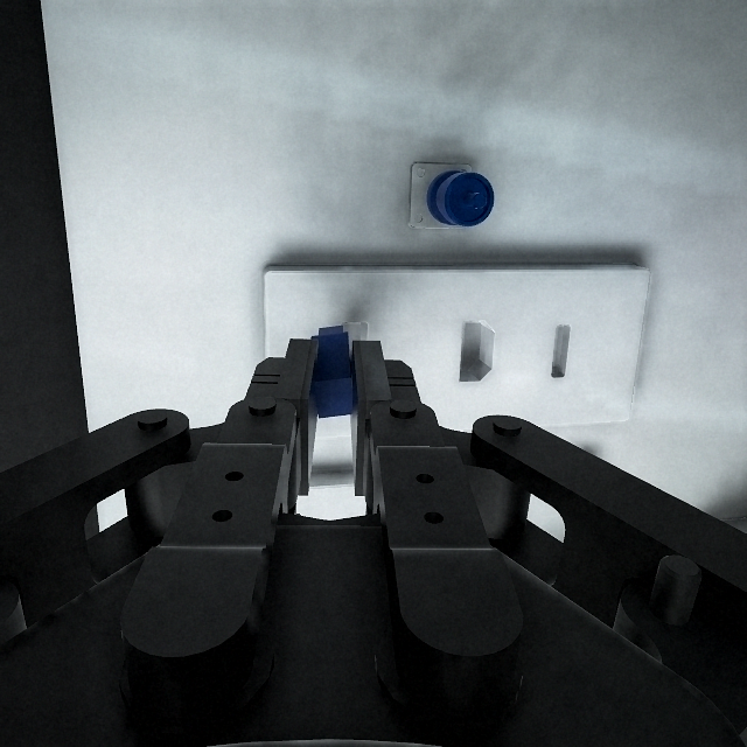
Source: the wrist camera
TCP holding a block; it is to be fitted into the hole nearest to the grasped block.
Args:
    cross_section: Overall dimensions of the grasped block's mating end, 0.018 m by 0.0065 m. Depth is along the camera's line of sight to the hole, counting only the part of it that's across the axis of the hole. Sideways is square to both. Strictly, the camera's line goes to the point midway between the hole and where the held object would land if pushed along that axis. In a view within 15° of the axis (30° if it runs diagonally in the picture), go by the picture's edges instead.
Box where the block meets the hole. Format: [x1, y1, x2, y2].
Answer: [280, 250, 450, 420]
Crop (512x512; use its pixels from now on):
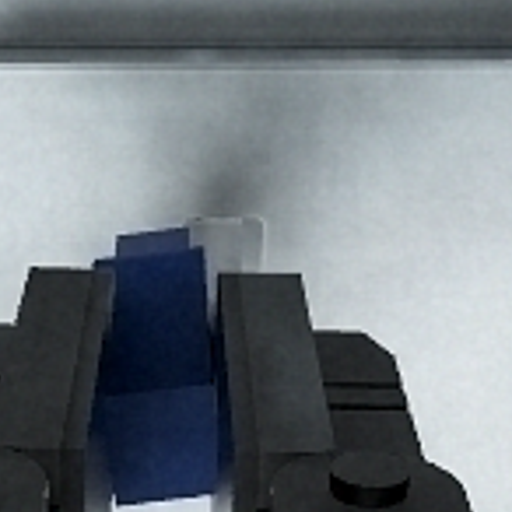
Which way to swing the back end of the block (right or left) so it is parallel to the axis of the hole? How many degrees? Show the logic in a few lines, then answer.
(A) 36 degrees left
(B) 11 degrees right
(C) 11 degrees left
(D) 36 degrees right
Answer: Leading end at (166, 325)
20 mm back along its center line: (164, 414)
If it were straight, that would be at (202, 391)
The difference has a component of 45.3 px left
At about 12.39 px/mm, that's 45.3 / 12.39 = 3.7 mm
Its back end leans asin(3.7 / 20) = 11° that way, so its leading end points right
Final answer: B
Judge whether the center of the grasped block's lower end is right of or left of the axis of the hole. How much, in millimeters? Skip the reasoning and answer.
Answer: Left, 4.7 mm
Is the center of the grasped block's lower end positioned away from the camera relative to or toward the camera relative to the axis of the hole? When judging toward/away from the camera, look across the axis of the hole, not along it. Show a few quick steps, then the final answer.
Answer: Leading end at (166, 325), hole at (222, 319)
Gap along the axis ≈ 8.6 mm
Pushed straight in, it lands at (153, 300)
Its miss has a component of 51.3 px toward the camera
Scale that way ≈ 10.05 px/mm
Offset = 51.3 / 10.05 = 5.1 mm
Final answer: Toward
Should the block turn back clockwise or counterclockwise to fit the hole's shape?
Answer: clockwise
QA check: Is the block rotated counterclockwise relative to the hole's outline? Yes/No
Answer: Yes
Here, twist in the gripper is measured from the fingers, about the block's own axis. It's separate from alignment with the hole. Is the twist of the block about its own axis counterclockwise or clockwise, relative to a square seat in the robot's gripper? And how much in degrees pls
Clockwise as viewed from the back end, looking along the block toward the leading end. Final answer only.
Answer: Counterclockwise, 9 degrees
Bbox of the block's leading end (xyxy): [116, 226, 214, 419]
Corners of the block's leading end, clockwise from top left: (116, 235), (189, 226), (214, 411), (144, 419)
